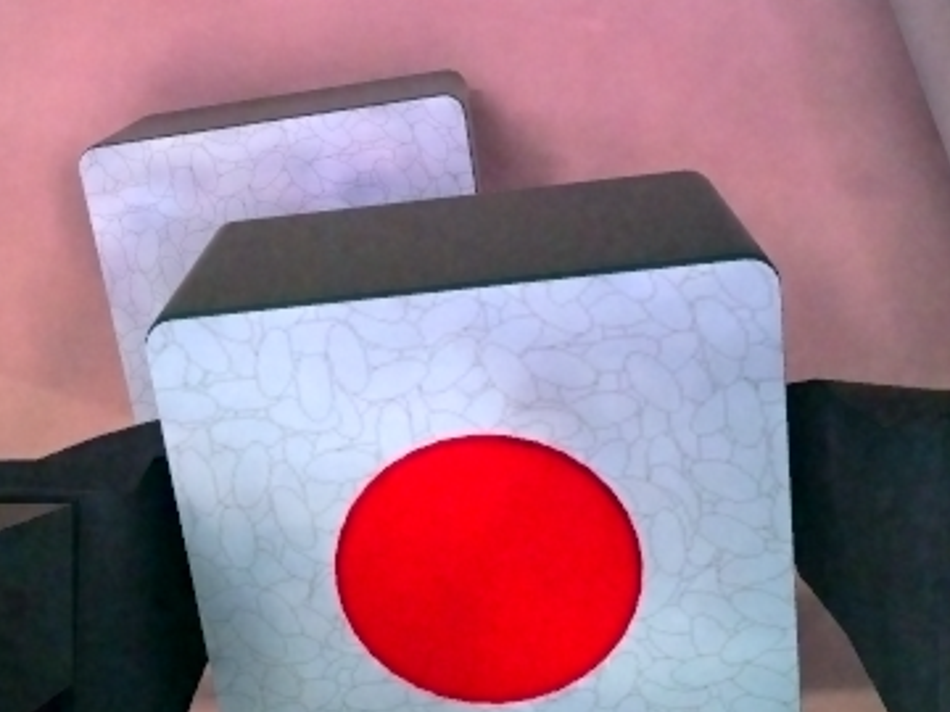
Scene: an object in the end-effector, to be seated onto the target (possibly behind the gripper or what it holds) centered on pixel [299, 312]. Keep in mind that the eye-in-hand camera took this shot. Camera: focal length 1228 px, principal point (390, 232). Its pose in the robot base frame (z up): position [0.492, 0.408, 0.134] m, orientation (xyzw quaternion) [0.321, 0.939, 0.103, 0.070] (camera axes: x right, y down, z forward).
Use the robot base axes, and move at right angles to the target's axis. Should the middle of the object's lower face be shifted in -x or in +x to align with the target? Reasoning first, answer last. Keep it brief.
Move right ≈ -17.3 mm, along [-0.65, 0.76, 0.00]
Move away from the camera ≈ 1.8 mm, along [0.76, 0.65, 0.00]
x: -17.3 × -0.65 + 1.8 × 0.76 = 12.6 mm
So: +x

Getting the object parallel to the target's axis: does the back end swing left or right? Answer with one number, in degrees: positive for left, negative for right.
1

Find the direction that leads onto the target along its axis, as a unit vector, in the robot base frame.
[0.00, 0.00, -1.00]

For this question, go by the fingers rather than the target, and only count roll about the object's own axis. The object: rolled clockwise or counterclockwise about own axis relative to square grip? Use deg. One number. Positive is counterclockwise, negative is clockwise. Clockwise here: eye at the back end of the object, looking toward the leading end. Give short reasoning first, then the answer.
Across its leading end, its midline runs from (251, 445) to (724, 399)
Square in the fingers, that would run from (249, 436) to (725, 408)
So it's rolled about 2° counterclockwise
So: 2

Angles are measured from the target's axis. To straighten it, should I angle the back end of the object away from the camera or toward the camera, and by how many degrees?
Toward the camera, 3 degrees

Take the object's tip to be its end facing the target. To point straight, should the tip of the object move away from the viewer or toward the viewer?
away

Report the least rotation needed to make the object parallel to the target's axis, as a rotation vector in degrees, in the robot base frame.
[2, -2, 0]
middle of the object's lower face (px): (483, 422)
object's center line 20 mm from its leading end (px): (487, 564)
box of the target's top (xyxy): [69, 89, 519, 513]
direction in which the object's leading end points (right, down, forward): [0.06, -0.29, 0.96]
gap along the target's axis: 21.9 mm
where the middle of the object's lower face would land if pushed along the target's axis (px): (481, 332)
